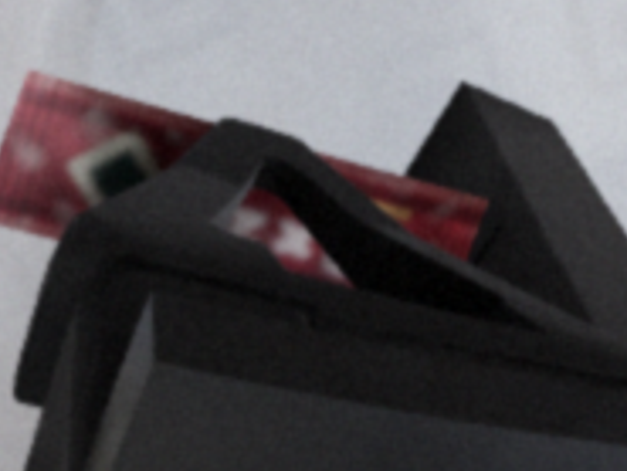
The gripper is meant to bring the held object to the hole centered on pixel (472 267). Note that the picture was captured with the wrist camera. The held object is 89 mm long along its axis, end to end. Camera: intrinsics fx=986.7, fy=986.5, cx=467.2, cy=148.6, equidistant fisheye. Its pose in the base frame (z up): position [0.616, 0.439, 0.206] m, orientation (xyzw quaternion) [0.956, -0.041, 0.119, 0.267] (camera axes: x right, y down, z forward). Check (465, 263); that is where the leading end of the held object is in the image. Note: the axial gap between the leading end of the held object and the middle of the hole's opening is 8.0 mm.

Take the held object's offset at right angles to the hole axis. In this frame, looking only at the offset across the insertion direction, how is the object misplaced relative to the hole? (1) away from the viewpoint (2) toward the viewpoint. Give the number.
2
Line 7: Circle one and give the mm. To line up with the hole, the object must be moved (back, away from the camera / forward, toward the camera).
Back, away from the camera, 10.9 mm
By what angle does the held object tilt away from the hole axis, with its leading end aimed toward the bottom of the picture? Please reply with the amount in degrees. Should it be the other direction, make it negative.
-5
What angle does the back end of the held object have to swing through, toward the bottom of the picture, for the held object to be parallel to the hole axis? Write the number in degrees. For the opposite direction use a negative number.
-5
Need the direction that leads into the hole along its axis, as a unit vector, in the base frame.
[0.84, -0.54, 0.00]
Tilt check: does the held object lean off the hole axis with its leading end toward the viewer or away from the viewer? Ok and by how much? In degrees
away, 2°
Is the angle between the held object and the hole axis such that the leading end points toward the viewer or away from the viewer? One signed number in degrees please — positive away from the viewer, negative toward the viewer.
2
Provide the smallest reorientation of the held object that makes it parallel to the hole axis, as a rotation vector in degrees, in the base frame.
[-2, -3, -4]
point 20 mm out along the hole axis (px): (387, 238)
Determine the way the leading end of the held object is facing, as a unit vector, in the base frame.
[0.87, -0.48, -0.07]
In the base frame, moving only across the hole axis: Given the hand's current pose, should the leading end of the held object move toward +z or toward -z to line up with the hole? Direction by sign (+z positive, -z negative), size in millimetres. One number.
-9.5
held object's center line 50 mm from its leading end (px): (216, 203)
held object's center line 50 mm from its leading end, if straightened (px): (222, 177)
